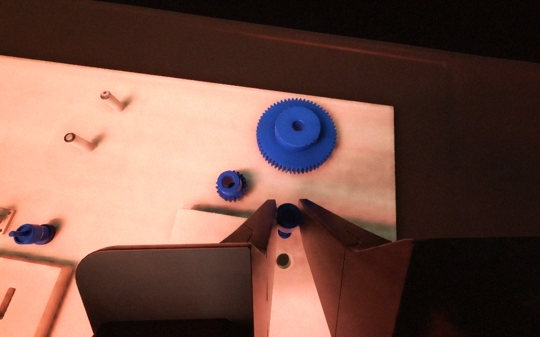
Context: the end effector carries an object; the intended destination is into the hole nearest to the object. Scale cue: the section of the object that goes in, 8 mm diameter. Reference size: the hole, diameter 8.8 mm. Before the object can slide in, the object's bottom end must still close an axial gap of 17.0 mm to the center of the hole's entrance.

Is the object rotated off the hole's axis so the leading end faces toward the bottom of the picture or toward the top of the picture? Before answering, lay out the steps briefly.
Leading end at x=284, y=231
20 mm back along its center line: x=287, y=220
If it were straight, that would be at x=287, y=230
The difference has a component of 9.9 px toward the top of the picture
At about 2.09 px/mm, that's 9.9 / 2.09 = 4.7 mm
Its tail end leans asin(4.7 / 20) = 14° that way, so its leading end points toward the bottom of the picture
Final answer: down
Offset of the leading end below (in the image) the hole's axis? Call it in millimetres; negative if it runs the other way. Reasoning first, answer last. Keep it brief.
Leading end at x=284, y=231, hole at x=283, y=261
Gap along the axis ≈ 17.0 mm
Pushed straight in, it lands at x=282, y=232
Its miss has a component of 28.8 px toward the top of the picture
Scale that way ≈ 1.66 px/mm
Offset = 28.8 / 1.66 = 17.3 mm
Final answer: -17.3
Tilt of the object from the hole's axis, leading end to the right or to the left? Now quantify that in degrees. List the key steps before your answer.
Leading end at x=284, y=231
20 mm back along its center line: x=287, y=220
If it were straight, that would be at x=287, y=230
The difference has a component of 0.2 px to the right
At about 2.03 px/mm, that's 0.2 / 2.03 = 0.1 mm
Its tail end leans asin(0.1 / 20) = 0° that way
Final answer: 0 deg
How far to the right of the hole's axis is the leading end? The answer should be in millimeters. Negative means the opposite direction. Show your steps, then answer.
Leading end at x=284, y=231, hole at x=283, y=261
Gap along the axis ≈ 17.0 mm
Pushed straight in, it lands at x=282, y=232
Its miss has a component of 0.4 px to the left
Scale that way ≈ 1.57 px/mm
Offset = 0.4 / 1.57 = 0.3 mm
Final answer: -0.3
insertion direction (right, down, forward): [0.00, 0.30, 0.95]
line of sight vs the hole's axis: 6 deg
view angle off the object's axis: 16 deg
